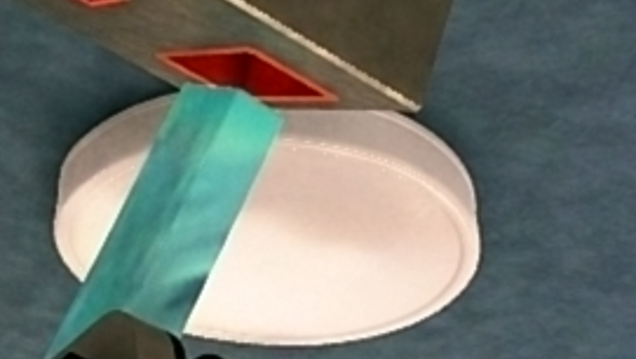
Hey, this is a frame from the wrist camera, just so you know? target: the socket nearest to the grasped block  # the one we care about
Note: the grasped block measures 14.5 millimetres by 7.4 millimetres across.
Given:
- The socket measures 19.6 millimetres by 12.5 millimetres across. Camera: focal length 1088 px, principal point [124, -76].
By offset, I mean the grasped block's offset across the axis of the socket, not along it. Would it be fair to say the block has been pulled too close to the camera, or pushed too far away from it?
pulled
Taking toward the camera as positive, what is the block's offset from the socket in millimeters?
3 mm
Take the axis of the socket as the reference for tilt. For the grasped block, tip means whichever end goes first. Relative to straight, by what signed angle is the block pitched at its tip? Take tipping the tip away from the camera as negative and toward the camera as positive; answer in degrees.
+2.7°
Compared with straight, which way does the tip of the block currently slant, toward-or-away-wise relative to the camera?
Toward the camera
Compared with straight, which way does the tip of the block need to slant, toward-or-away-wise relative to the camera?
Away from the camera
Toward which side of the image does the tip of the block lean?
Right
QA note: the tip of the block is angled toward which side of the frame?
Right
